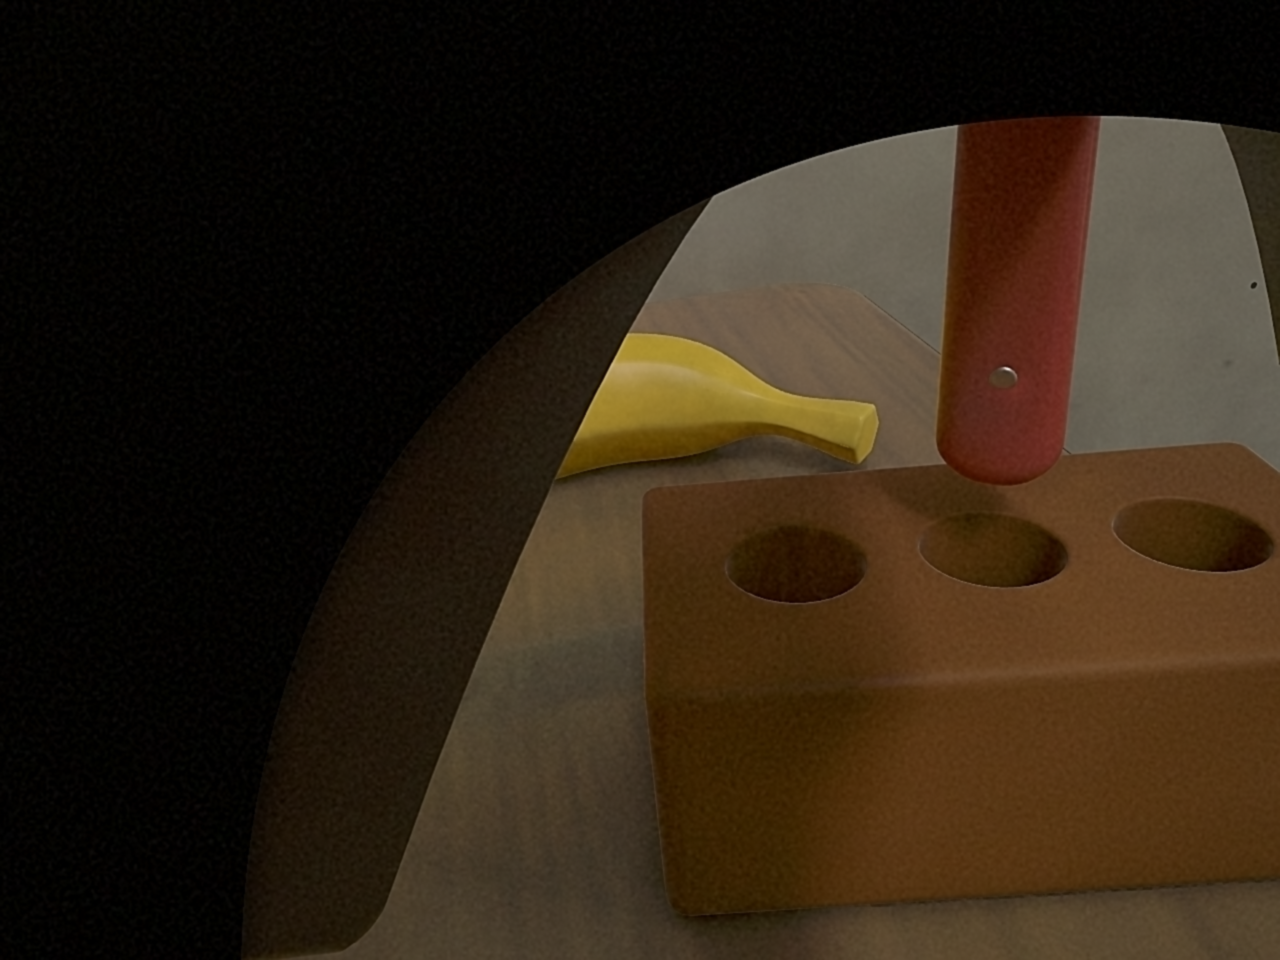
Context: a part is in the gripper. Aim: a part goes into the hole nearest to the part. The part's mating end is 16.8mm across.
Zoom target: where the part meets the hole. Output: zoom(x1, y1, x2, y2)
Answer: zoom(580, 0, 1280, 700)
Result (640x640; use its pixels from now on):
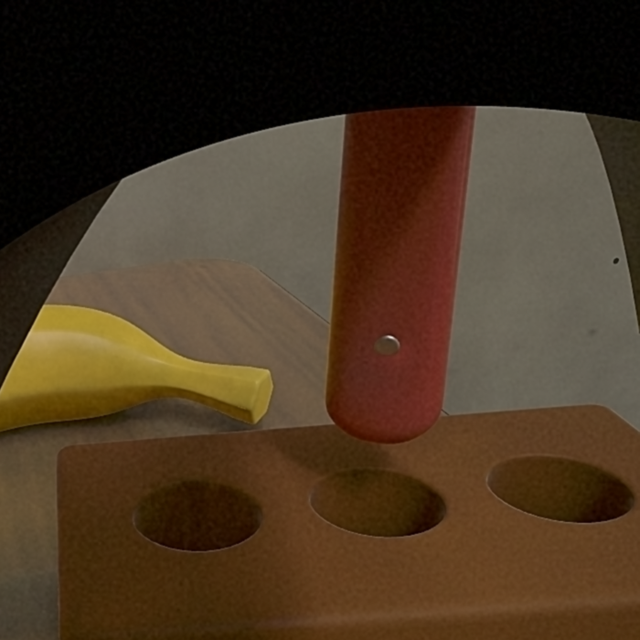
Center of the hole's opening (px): (376, 500)
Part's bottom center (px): (379, 431)
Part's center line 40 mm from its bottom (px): (403, 175)
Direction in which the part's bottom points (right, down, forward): [0.12, 0.83, 0.55]
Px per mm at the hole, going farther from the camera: 3.4
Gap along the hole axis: 9.7 mm
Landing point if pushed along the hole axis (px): (375, 484)
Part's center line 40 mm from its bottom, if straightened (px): (401, 167)
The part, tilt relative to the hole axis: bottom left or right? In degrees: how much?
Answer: 0°
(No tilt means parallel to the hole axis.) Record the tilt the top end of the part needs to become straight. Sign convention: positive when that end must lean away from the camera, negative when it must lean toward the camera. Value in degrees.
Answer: 6°
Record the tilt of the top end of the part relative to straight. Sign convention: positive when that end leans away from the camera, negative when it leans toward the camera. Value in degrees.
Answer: -6°
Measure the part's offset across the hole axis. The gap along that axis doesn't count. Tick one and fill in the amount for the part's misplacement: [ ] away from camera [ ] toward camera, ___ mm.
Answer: Away from camera, 4.7 mm
